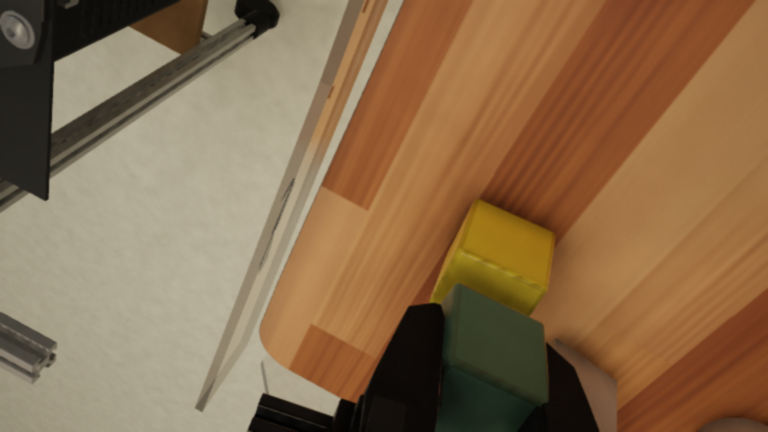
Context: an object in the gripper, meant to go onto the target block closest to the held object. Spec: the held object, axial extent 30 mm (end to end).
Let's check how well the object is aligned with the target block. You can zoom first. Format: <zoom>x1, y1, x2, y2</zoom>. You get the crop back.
<zoom>330, 140, 610, 420</zoom>
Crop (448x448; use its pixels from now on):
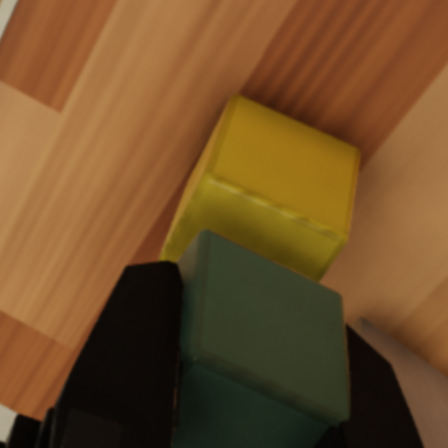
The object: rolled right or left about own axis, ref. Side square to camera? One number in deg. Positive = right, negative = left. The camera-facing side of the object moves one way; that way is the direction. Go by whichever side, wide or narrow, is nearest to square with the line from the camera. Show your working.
Across its leading end, its midline runs from (164, 273) to (301, 339)
Square to the camera, that would run from (154, 299) to (314, 314)
So it's rolled about 27° right
So: 27
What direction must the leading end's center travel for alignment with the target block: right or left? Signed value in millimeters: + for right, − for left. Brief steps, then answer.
Leading end at (233, 306), target block at (246, 257)
Gap along the axis ≈ 13.6 mm
Pushed straight on, it lands at (247, 256)
Its miss has a component of 0.8 px right
Scale that way ≈ 5.41 px/mm
Offset = 0.8 / 5.41 = 0.1 mm
So: -0.1
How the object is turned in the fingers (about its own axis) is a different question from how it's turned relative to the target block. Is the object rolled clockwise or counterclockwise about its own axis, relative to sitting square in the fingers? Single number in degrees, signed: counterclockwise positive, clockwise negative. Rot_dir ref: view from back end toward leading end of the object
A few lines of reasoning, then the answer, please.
Across its leading end, its midline runs from (164, 273) to (301, 339)
Square in the fingers, that would run from (159, 280) to (307, 332)
So it's rolled about 9° clockwise
So: -9
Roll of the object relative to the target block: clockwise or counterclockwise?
Clockwise
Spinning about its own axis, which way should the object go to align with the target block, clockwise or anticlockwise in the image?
It should go anticlockwise.
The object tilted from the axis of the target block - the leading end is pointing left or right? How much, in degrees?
8° left
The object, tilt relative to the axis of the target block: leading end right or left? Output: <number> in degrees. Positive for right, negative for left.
-8
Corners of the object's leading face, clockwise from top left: (203, 221), (346, 292), (260, 382), (128, 320)
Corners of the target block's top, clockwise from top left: (203, 173), (350, 240), (285, 335), (152, 273)
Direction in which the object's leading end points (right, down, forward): [0.17, -0.56, 0.81]
